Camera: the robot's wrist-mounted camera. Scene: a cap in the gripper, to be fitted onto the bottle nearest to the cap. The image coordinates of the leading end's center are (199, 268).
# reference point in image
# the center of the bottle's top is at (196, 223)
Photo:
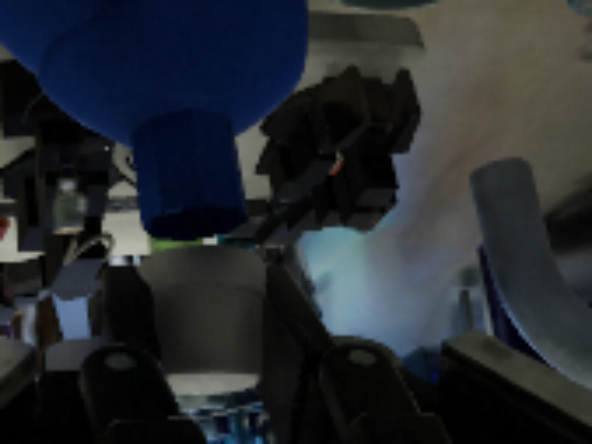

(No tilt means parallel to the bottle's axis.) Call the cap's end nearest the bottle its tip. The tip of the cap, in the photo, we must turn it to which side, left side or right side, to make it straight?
left
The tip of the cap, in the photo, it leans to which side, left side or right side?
right
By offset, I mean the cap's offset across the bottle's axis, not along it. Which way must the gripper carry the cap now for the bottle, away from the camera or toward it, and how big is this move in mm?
Toward the camera, 10.2 mm.
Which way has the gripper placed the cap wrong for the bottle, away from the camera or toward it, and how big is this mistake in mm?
Away from the camera, 10.2 mm.
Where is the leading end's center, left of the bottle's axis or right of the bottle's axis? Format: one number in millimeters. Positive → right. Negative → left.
-0.5
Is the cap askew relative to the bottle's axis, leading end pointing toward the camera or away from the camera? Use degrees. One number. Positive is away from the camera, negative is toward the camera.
3
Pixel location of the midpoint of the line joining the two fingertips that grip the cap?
(193, 307)
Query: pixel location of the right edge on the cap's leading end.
(264, 264)
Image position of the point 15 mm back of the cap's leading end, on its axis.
(203, 343)
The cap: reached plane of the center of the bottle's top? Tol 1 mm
no
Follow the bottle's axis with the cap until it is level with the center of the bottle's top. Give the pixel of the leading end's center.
(196, 241)
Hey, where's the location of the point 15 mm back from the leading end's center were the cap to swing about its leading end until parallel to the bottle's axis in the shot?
(209, 343)
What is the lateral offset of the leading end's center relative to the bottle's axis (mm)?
10.2
